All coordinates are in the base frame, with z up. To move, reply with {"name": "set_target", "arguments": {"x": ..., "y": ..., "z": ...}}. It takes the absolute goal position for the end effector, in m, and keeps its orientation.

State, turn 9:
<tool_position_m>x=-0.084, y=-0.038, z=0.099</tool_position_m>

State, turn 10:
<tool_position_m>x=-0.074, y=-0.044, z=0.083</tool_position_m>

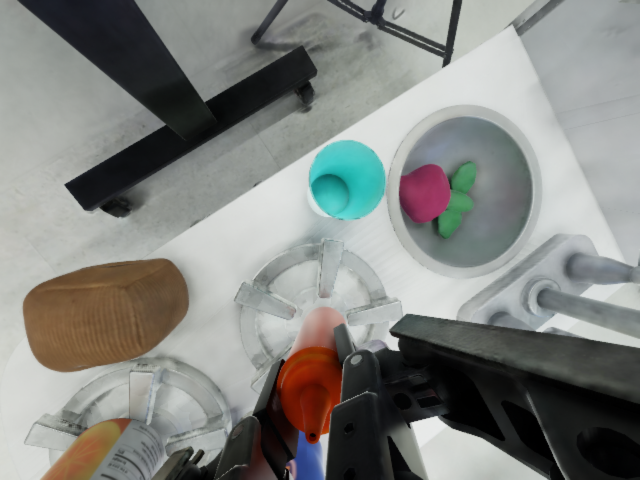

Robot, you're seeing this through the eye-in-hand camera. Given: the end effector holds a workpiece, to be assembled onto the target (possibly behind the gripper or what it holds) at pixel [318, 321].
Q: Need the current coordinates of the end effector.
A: x=-0.074, y=-0.044, z=0.083
